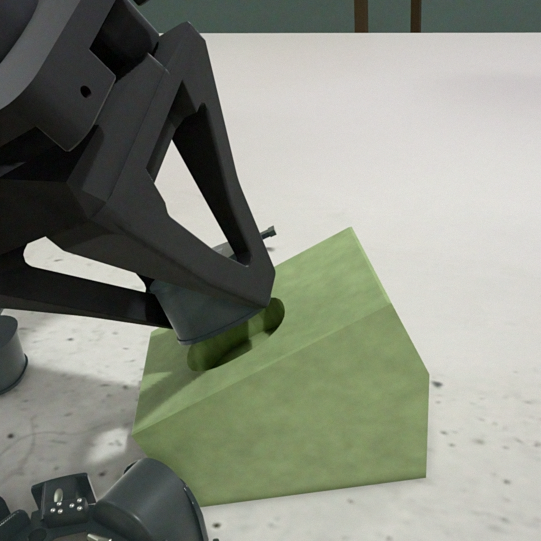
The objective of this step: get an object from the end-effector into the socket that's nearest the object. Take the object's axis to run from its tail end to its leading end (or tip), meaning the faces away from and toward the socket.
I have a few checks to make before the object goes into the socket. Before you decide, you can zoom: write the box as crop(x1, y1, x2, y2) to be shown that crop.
crop(150, 230, 310, 390)
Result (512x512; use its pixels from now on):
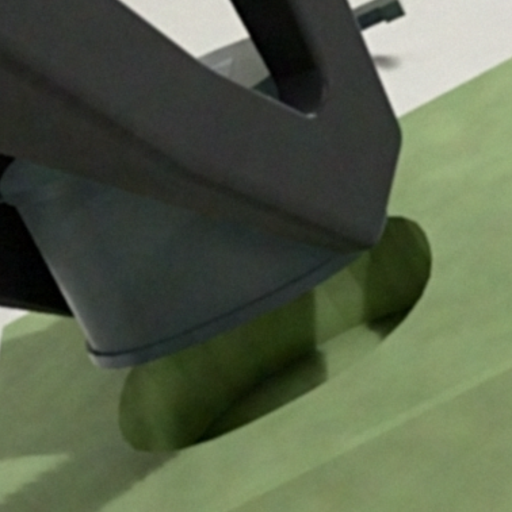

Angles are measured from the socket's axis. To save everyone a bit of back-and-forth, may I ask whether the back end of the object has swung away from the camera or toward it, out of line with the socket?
Away

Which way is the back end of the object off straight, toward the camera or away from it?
Away from the camera, by 7°.

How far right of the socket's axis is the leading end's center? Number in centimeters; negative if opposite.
-0.01
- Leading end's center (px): (240, 281)
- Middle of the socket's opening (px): (272, 329)
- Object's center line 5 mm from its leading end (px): (218, 239)
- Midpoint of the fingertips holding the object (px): (236, 229)
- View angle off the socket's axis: 65°
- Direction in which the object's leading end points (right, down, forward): [0.43, 0.87, 0.25]
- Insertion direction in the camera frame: [0.48, 0.79, 0.38]
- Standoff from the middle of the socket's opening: 0.66 cm
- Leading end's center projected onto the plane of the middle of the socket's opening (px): (272, 330)
